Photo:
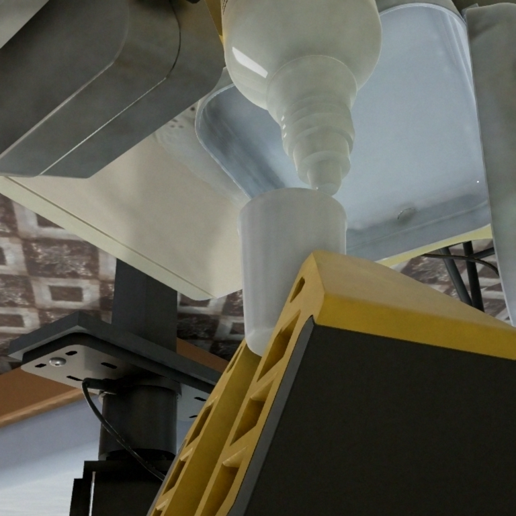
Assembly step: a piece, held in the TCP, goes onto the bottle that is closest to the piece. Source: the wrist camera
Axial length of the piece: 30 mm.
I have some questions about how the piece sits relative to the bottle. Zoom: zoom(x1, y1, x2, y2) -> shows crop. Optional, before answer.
zoom(190, 140, 380, 330)
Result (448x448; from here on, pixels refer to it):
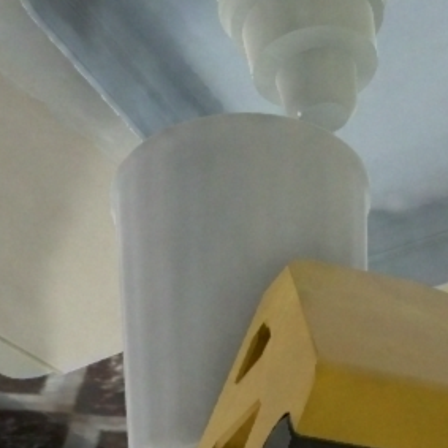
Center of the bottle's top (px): x=323, y=119
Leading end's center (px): x=239, y=191
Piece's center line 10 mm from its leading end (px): x=242, y=280
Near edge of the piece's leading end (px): x=224, y=110
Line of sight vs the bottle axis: 52°
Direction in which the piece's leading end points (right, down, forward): [0.00, -0.85, 0.53]
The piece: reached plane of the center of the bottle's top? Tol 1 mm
No
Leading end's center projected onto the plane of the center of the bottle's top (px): x=232, y=124
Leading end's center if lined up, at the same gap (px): x=333, y=185
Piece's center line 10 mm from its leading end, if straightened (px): x=249, y=279
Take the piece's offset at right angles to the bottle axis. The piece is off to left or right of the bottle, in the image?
Left
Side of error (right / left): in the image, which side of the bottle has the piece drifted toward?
Left
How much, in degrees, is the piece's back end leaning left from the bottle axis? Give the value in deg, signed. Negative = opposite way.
4
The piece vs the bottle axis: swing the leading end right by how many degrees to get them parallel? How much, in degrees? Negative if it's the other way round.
-4
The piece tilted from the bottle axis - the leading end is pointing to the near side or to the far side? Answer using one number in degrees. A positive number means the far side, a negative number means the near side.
0
